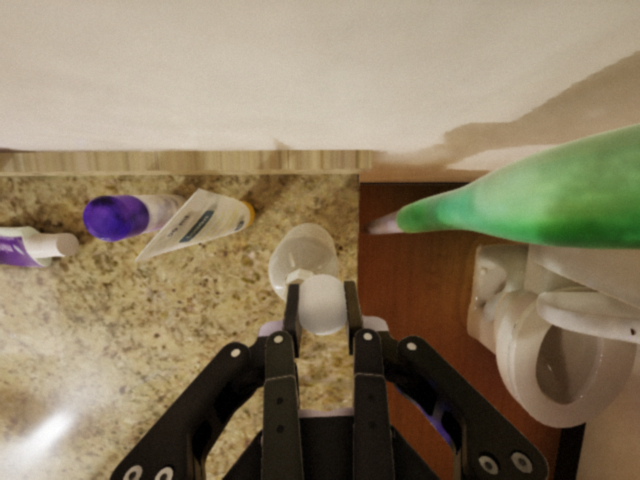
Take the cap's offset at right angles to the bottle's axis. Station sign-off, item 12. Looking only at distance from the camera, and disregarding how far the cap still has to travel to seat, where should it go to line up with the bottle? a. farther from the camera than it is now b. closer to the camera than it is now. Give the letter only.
a

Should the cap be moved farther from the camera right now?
Yes

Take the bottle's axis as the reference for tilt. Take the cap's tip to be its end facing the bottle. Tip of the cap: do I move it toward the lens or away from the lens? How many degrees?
Away from the lens, 17°

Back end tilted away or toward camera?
away

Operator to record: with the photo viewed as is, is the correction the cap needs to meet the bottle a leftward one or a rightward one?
Leftward
